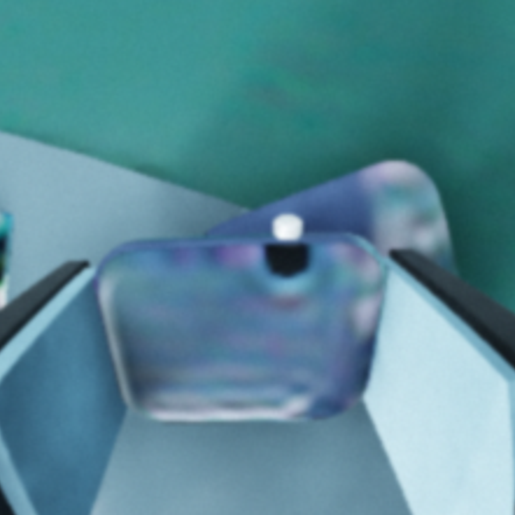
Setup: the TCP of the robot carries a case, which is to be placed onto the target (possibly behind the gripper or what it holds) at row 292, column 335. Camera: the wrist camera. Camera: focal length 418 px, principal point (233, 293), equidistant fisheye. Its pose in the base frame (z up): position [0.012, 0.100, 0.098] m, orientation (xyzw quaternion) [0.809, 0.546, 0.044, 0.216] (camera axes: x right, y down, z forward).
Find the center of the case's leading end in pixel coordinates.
(241, 322)
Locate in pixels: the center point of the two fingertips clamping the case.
(241, 339)
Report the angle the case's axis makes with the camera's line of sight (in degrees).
33°
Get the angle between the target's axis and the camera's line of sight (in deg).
24°
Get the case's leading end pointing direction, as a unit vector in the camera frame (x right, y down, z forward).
[0.00, -0.49, 0.87]
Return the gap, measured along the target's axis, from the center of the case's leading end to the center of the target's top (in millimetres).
8.7 mm
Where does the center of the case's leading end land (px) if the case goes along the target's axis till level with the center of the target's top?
(248, 300)
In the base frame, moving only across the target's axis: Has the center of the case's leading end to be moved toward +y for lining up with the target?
yes
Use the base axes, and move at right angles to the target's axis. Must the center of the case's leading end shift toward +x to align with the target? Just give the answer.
yes
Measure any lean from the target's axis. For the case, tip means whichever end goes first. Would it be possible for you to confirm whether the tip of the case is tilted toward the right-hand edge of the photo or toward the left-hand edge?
It is tilted toward the left-hand edge.
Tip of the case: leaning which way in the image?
Left
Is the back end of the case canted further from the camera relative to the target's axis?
yes
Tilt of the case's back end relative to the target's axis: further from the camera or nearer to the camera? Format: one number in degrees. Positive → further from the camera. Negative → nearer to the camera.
5
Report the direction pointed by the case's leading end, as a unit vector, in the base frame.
[-0.15, -0.11, -0.98]
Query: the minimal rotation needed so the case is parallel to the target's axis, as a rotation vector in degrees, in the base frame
[6, -9, 0]
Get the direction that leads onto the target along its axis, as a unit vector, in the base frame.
[0.00, 0.00, -1.00]
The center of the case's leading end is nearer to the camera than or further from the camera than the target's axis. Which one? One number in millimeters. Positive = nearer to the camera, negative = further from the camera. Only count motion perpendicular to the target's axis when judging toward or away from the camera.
-3.2
